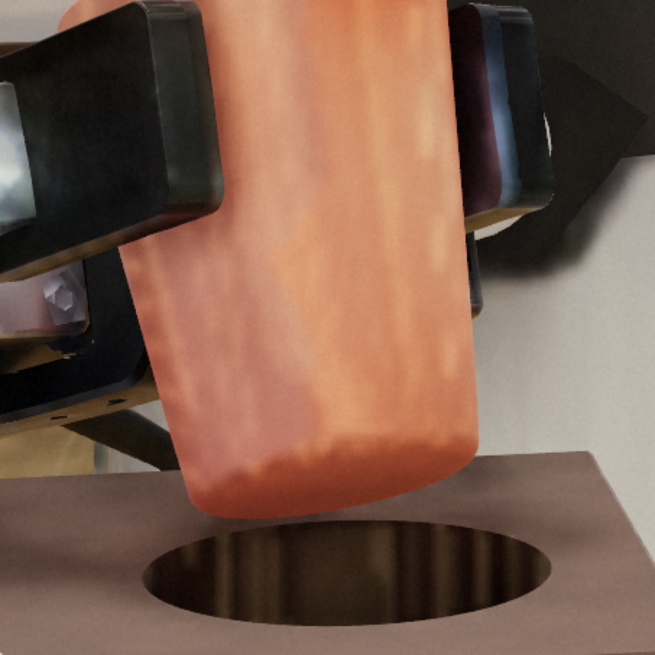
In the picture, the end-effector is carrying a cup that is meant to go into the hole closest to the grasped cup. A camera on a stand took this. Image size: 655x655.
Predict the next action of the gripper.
Swing the cup's rear end 8° right and 25° toward the camera, pivoting on its bottom. Then guide it straight in.
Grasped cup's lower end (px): x=336, y=485
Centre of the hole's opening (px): x=347, y=571
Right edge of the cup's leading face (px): x=485, y=460
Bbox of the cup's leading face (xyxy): [192, 446, 480, 523]
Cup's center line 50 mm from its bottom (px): x=252, y=13
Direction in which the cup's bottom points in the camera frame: [0.18, 0.97, -0.15]
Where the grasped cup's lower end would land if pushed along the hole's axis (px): x=339, y=570
